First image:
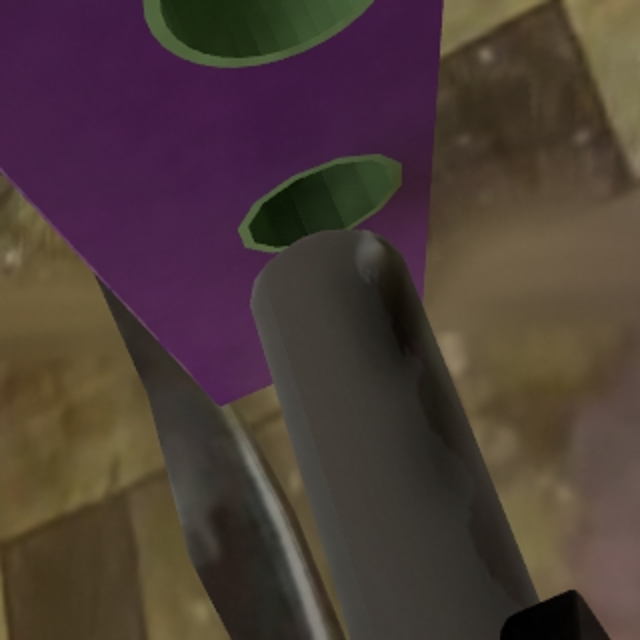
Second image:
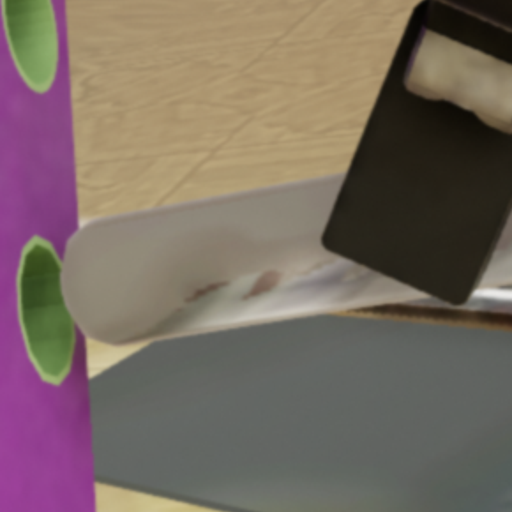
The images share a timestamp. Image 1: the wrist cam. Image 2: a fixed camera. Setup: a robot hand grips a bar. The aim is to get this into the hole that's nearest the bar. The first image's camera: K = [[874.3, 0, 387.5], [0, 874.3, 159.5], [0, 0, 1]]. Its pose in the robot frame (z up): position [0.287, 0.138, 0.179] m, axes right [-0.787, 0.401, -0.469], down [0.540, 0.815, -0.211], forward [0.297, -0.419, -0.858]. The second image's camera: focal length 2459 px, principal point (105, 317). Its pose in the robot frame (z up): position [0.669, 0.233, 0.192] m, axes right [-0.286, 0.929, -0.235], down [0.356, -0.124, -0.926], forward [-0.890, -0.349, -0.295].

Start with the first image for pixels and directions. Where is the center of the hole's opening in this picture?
(323, 205)

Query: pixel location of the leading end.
(313, 243)

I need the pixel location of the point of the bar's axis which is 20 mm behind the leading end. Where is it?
(366, 394)

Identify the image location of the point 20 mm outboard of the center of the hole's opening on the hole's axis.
(383, 343)

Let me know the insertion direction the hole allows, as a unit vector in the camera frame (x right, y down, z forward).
[-0.40, -0.81, 0.42]

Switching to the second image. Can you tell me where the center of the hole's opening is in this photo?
(46, 310)

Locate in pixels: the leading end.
(70, 288)

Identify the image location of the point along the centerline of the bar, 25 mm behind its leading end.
(220, 263)

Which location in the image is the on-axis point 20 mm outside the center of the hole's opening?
(167, 294)

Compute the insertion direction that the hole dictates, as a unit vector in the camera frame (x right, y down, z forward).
[-0.93, 0.12, 0.35]

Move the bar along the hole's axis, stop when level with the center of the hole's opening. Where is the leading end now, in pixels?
(38, 292)

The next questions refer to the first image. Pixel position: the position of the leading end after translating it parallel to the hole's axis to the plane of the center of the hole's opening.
(298, 207)

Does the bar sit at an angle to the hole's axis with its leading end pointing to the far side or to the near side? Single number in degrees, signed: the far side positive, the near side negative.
1

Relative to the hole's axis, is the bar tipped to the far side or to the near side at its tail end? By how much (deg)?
1° to the near side

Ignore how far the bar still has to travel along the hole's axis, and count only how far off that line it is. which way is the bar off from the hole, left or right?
left

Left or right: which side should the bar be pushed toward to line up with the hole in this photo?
right

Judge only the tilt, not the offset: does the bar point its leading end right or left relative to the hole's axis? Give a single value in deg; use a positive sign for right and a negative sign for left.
4

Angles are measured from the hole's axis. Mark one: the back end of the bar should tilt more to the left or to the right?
right

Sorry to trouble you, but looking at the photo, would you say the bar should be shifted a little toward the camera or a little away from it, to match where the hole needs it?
away
